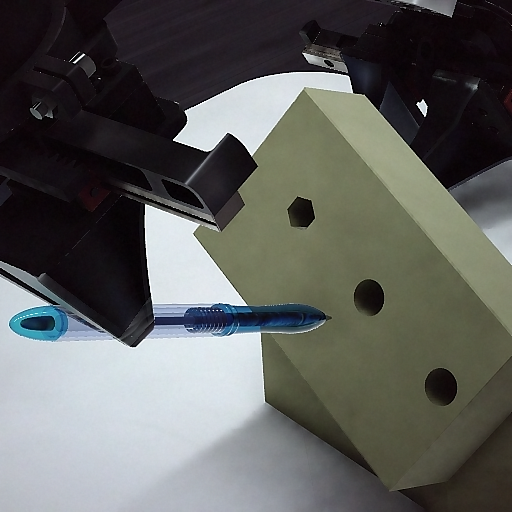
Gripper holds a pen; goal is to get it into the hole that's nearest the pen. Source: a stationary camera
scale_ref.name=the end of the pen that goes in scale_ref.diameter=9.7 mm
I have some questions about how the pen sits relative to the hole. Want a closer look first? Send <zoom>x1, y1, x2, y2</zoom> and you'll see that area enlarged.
<zoom>240, 240, 400, 400</zoom>
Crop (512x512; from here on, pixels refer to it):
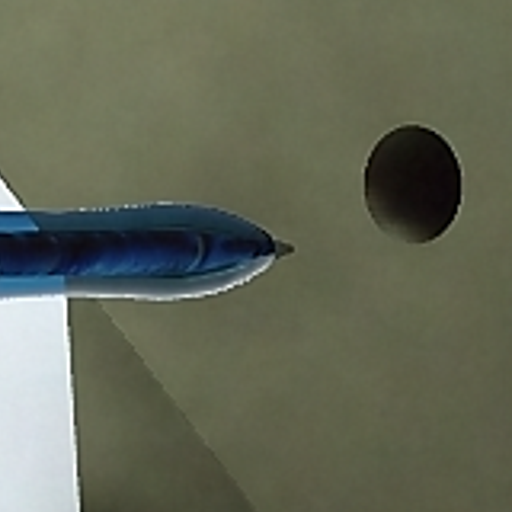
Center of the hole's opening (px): (412, 185)
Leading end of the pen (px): (293, 249)
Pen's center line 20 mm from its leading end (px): (169, 251)
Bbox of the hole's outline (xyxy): [363, 125, 461, 244]
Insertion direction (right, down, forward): [0.62, 0.00, 0.78]
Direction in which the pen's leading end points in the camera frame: [0.66, 0.01, 0.75]
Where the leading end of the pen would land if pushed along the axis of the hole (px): (396, 245)
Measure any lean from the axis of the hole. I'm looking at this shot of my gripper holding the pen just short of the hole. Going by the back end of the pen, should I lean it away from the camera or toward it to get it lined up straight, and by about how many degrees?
Toward the camera, 3°
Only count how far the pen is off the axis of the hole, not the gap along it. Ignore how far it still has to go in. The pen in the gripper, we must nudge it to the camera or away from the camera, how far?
To the camera, 2 mm.
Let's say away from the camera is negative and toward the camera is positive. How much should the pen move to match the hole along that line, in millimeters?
+2 mm
